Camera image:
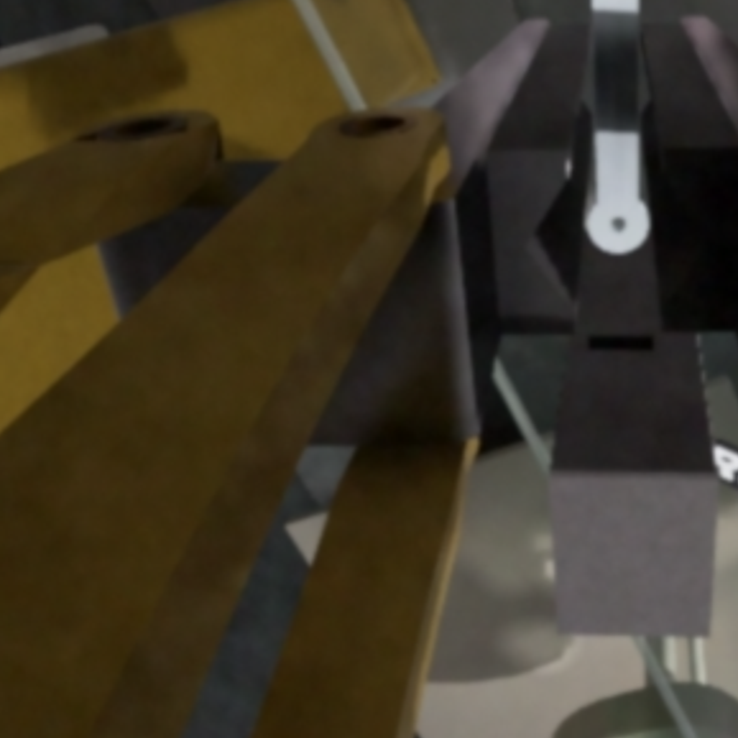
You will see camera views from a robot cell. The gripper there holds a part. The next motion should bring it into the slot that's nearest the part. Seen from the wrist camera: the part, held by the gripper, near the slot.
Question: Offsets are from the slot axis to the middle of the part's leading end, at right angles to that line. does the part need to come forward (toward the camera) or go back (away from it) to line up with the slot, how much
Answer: back, 6 mm
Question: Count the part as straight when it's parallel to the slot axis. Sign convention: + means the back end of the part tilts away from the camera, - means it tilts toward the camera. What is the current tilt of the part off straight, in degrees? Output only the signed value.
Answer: +7.5
